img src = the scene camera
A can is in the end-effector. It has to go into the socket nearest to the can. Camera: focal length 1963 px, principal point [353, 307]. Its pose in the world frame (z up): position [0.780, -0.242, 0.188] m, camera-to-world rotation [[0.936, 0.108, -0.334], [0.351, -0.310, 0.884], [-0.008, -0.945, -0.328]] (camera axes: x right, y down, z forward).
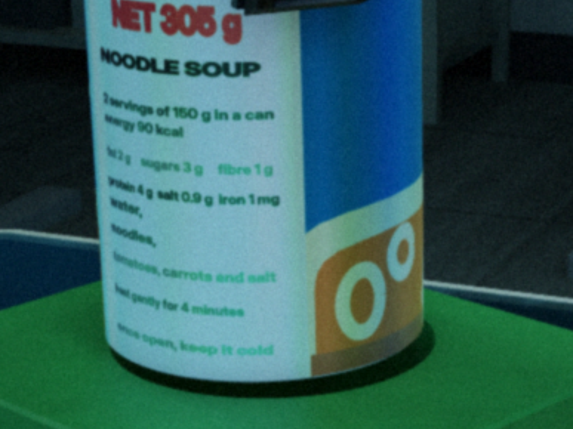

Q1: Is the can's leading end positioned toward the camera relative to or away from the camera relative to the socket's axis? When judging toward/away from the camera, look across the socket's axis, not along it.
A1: Away

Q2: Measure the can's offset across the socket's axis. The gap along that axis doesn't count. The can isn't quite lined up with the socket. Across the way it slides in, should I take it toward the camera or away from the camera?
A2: toward

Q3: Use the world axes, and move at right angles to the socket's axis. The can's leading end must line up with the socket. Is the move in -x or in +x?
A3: +x

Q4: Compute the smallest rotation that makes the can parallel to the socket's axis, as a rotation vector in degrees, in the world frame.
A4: [-1, 0, 0]

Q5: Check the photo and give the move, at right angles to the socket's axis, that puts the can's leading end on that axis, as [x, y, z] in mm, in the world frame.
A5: [3.0, -2.9, 0.0]

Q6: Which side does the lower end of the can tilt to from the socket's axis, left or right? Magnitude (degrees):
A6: 1° right

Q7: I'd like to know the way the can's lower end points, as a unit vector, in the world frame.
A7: [0.01, 0.01, -1.00]
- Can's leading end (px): [264, 324]
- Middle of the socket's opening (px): [273, 338]
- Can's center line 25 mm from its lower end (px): [260, 205]
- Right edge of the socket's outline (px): [434, 334]
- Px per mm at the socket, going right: 5.0
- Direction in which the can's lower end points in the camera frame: [0.02, 0.94, 0.33]
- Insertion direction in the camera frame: [0.01, 0.94, 0.33]
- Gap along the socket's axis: 1.5 mm
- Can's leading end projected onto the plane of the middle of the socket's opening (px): [264, 331]
